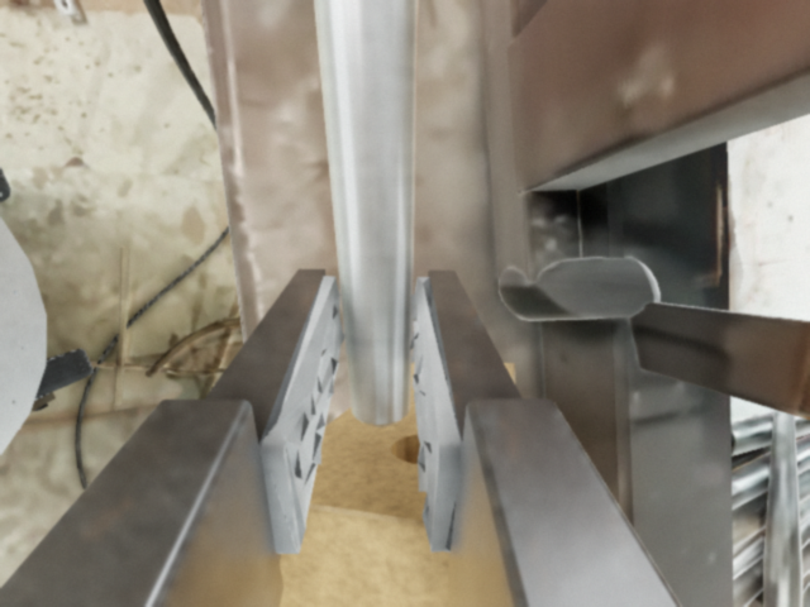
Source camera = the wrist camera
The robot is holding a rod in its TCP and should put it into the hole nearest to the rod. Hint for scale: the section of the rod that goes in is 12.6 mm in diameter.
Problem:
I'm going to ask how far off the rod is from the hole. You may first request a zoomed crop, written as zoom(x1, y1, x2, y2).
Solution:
zoom(210, 180, 610, 580)
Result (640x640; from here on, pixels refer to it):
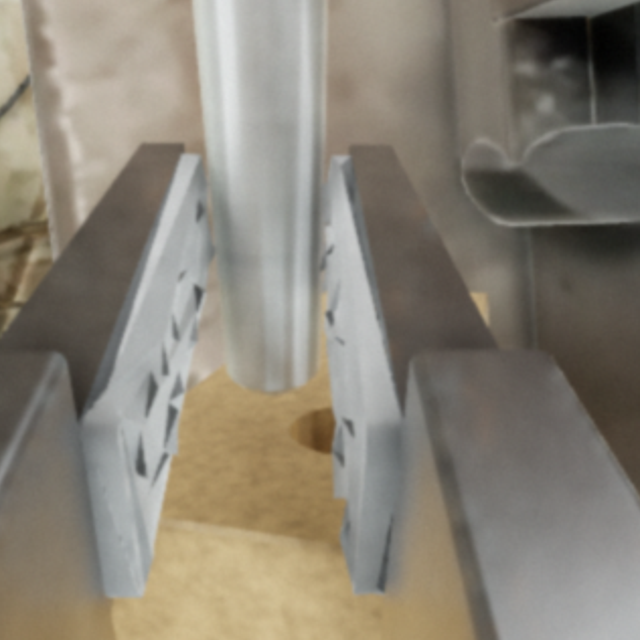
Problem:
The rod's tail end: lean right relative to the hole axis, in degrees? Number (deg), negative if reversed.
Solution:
0
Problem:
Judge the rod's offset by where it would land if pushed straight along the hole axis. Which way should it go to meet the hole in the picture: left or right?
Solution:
Right
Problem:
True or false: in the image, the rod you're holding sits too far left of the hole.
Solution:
True
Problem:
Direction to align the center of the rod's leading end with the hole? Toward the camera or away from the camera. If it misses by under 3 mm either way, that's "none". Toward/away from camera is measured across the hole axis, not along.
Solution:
Away
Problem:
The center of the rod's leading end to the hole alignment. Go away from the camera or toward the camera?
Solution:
Away
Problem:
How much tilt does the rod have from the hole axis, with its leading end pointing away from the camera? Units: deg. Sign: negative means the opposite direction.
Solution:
14
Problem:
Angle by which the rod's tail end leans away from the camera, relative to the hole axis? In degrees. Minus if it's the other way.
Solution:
-14
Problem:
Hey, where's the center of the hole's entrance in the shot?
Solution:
[349, 428]
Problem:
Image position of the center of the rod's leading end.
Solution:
[273, 374]
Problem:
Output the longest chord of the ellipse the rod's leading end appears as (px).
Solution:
94 px
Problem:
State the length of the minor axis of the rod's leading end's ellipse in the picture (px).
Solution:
53 px
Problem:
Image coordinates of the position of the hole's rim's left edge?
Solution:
[289, 429]
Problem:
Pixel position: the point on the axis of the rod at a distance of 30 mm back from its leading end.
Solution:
[265, 127]
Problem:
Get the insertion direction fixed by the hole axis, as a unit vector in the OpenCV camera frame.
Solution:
[0.02, 1.00, 0.08]
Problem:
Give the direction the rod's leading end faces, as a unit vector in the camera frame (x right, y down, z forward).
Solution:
[0.01, 0.95, 0.32]
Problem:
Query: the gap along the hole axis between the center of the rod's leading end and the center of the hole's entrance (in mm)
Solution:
9 mm
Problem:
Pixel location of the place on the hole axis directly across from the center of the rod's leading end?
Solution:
[348, 359]
